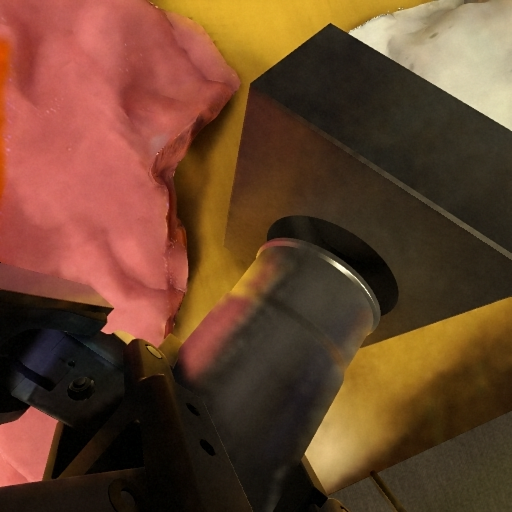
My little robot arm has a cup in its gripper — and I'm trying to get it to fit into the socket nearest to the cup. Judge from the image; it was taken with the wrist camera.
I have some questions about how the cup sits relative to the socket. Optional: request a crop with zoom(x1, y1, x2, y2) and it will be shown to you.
zoom(130, 160, 440, 470)
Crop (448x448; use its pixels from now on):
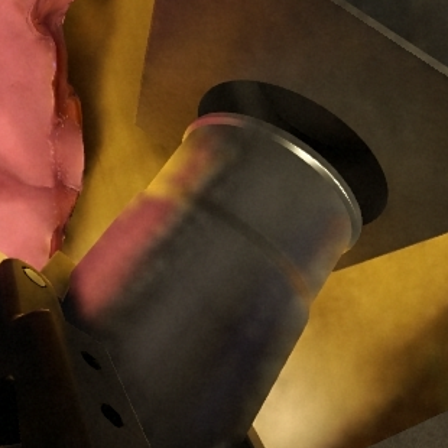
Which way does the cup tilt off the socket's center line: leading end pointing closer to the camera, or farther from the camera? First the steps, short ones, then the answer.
If it were straight, the cup would be seen about 62° from end-on
It's seen about 60° from end-on
Its tail end leans 62 - 60 = 2° closer to the camera, so its leading end points farther from the camera
Final answer: farther
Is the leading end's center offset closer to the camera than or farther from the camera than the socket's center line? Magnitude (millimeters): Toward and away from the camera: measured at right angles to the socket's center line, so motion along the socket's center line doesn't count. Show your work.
Leading end at (264, 187), socket at (282, 160)
Gap along the axis ≈ 9.6 mm
Pushed straight in, it lands at (280, 164)
Its miss has a component of 4.3 px farther from the camera
Scale that way ≈ 1.72 px/mm
Offset = 4.3 / 1.72 = 2.5 mm
Final answer: farther, 2.5 mm
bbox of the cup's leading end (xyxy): [185, 112, 362, 252]
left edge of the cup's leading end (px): (186, 133)
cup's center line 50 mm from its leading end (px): (163, 333)
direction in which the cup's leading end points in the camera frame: [0.58, -0.66, 0.47]
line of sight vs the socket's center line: 58°
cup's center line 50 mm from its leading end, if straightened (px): (164, 335)
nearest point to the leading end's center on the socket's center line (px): (266, 183)
